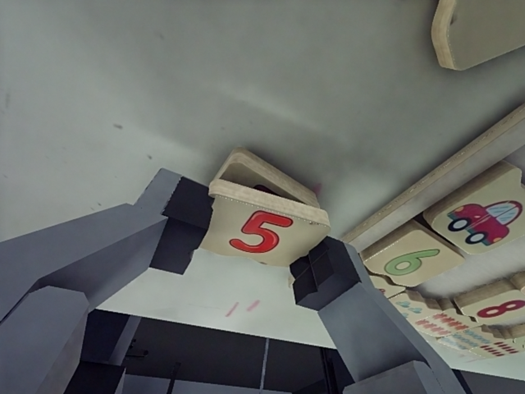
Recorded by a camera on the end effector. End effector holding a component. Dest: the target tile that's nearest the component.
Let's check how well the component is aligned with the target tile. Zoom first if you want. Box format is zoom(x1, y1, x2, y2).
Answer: zoom(130, 110, 360, 340)
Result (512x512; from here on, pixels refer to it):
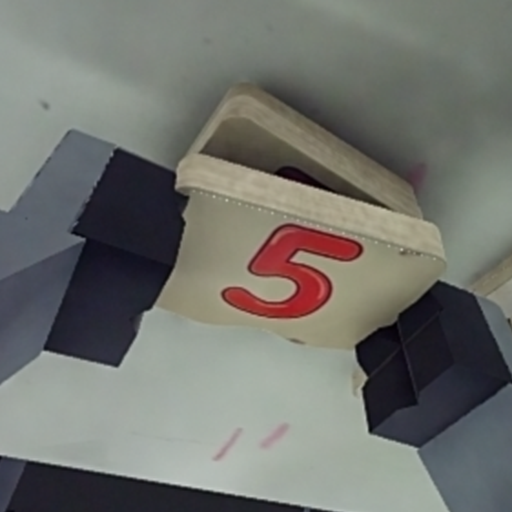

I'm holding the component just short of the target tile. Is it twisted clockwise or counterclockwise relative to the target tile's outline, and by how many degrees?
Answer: Counterclockwise, 16 degrees.

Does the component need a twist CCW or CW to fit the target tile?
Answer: It needs a 16° twist CW.

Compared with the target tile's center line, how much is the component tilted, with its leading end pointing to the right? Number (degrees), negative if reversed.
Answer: 1

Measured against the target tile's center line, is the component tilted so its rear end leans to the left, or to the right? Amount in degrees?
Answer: left, 1 deg

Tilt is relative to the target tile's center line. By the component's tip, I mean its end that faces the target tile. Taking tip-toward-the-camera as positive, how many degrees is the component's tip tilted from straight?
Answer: 7 degrees

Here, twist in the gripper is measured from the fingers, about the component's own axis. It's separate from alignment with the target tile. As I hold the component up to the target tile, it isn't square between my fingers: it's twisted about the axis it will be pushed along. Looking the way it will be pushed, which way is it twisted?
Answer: Counterclockwise

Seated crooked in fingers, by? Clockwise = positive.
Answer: -9°
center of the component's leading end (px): (286, 254)
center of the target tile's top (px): (283, 239)
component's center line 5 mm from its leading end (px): (284, 283)
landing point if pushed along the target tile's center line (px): (287, 239)
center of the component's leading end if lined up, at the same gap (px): (283, 254)
